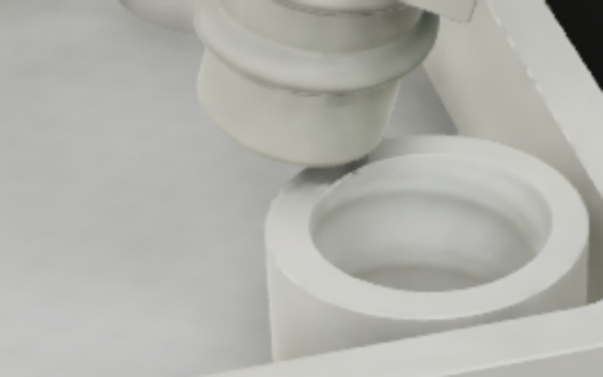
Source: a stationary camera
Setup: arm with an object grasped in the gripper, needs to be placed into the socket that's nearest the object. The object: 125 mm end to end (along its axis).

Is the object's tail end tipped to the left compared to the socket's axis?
No
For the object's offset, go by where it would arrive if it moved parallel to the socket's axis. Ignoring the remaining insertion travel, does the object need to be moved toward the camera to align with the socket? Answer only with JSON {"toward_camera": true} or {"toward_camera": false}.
{"toward_camera": true}
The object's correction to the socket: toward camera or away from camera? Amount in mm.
Toward camera, 14 mm.
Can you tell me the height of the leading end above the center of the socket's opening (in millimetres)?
5 mm
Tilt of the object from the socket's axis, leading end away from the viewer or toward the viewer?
Away
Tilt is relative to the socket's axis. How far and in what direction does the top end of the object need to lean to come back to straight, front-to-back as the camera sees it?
3.7° away from the camera
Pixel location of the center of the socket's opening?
(430, 221)
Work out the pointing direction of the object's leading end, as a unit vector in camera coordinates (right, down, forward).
[-0.25, 0.71, 0.66]
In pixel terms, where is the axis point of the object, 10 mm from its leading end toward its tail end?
(311, 33)
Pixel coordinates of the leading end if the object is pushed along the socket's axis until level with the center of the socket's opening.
(291, 150)
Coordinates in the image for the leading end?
(289, 111)
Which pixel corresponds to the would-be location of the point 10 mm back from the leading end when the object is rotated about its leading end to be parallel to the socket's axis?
(284, 27)
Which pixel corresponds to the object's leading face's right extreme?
(383, 129)
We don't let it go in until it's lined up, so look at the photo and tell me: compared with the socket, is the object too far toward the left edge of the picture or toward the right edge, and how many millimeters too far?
Toward the left edge, 14 mm
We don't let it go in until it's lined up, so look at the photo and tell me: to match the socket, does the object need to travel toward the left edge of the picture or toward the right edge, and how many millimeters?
Toward the right edge, 14 mm
